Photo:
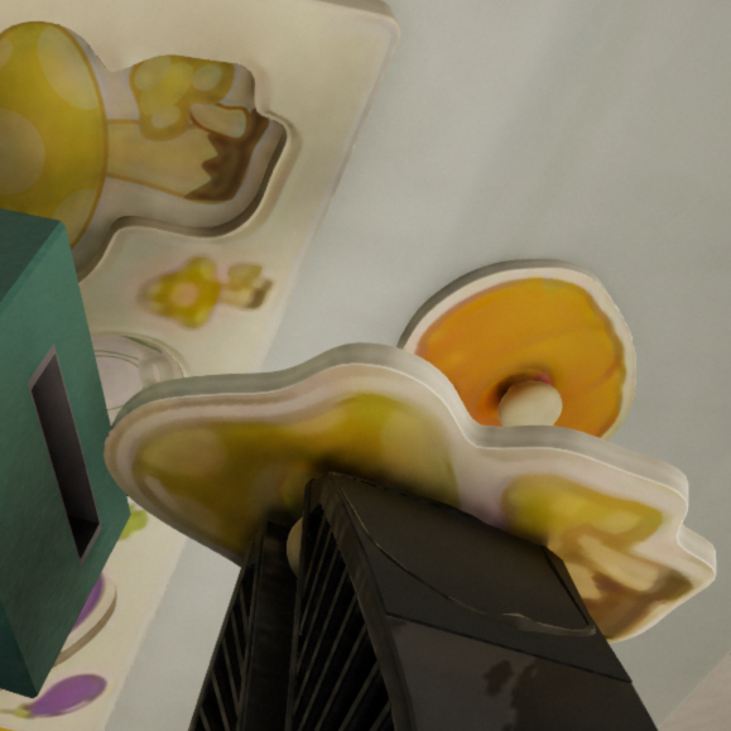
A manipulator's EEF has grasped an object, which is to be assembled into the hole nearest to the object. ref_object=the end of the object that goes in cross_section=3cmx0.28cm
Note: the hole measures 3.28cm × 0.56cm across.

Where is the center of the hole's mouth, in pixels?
(68, 462)

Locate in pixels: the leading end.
(108, 452)

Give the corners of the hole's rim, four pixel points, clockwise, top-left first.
(55, 352), (100, 522), (80, 559), (31, 389)

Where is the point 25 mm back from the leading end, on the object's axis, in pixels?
(318, 490)

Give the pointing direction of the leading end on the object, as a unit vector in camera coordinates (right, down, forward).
[-0.97, -0.12, 0.19]

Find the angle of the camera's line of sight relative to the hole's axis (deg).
67

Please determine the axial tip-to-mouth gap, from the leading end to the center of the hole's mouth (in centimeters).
0.55

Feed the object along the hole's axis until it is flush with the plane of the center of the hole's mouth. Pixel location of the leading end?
(65, 441)

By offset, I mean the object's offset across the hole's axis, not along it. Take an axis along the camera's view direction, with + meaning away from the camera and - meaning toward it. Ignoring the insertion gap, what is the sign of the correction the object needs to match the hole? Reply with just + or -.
+

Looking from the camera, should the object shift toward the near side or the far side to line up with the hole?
Far side

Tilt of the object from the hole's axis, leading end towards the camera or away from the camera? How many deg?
2 degrees towards

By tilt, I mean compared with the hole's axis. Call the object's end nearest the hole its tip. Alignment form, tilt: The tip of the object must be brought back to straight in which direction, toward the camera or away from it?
The tip must be brought back 2° away from the camera.

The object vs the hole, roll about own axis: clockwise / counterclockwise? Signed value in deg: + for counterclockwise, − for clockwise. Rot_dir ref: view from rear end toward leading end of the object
2

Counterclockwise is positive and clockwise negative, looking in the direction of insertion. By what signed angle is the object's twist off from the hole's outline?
+2°

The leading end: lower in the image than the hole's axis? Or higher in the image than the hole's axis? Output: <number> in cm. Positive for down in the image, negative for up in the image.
-0.22

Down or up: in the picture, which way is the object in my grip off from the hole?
up

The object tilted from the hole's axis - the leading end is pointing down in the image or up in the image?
Down
